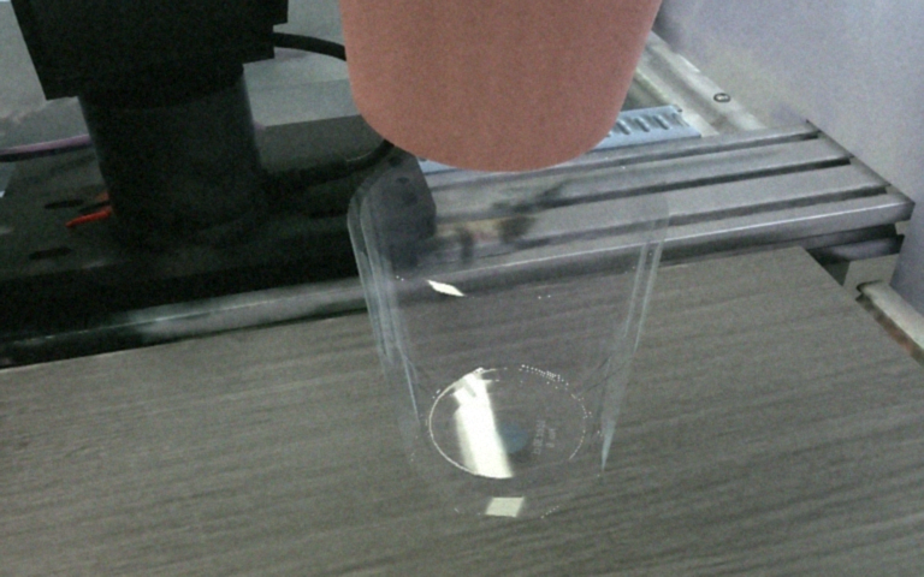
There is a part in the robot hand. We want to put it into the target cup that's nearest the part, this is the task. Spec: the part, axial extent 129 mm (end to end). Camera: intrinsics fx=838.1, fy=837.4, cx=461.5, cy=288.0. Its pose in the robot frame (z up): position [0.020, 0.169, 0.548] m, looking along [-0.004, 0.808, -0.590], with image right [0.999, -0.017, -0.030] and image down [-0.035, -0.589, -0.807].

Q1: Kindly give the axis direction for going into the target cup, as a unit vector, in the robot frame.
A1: [0.00, 0.00, -1.00]
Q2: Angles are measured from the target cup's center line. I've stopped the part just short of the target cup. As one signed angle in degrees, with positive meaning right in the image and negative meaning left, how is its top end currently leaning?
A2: 6°
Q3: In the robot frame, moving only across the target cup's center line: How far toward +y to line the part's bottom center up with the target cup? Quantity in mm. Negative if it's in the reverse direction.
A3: 9.3
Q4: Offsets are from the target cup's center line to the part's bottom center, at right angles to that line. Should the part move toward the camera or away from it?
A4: away
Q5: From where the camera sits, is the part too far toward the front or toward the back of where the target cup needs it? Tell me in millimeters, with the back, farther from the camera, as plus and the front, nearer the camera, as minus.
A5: -9.5 mm
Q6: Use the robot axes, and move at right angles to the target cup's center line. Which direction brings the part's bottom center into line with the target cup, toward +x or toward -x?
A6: +x
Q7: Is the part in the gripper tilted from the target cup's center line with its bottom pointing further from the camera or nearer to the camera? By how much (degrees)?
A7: 9 deg further
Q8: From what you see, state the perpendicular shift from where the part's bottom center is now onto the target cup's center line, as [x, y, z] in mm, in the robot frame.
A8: [5.7, 9.3, 0.0]
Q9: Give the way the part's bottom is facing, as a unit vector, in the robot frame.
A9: [-0.11, 0.15, -0.98]
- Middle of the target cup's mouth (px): [506, 204]
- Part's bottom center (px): [484, 97]
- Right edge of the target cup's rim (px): [654, 202]
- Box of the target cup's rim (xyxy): [360, 139, 655, 289]
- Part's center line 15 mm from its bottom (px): [491, 38]
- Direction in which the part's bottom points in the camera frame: [-0.08, 0.71, 0.70]
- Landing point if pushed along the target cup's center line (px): [486, 223]
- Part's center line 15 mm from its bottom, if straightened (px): [483, 33]
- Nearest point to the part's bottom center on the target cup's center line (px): [506, 81]
